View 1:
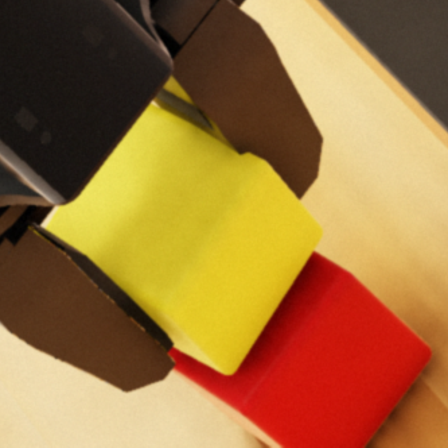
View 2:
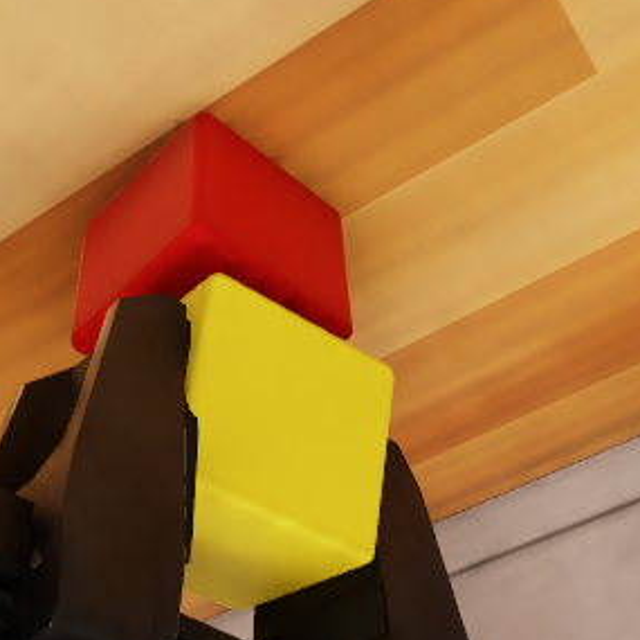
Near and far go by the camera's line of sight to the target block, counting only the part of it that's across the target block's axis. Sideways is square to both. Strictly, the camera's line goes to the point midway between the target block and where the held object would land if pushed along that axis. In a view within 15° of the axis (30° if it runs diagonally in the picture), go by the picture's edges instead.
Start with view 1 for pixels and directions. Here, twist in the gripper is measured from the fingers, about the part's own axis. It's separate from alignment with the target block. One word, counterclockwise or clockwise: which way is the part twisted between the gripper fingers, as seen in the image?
counterclockwise

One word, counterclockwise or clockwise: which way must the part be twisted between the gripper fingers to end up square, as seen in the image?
clockwise

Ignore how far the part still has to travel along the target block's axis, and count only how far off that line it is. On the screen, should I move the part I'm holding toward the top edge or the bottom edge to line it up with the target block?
bottom

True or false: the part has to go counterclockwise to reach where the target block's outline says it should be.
False.

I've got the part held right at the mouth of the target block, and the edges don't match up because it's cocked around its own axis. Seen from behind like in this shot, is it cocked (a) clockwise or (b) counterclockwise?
b

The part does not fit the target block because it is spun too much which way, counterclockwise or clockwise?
counterclockwise

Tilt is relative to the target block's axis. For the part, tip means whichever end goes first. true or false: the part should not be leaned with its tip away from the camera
true

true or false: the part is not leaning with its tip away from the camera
false

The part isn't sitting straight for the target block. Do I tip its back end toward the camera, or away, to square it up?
Away

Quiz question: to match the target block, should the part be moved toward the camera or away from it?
Toward it

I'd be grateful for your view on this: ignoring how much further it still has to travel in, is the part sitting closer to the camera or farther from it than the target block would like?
farther

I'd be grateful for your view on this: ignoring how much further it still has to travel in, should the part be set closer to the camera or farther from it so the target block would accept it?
closer
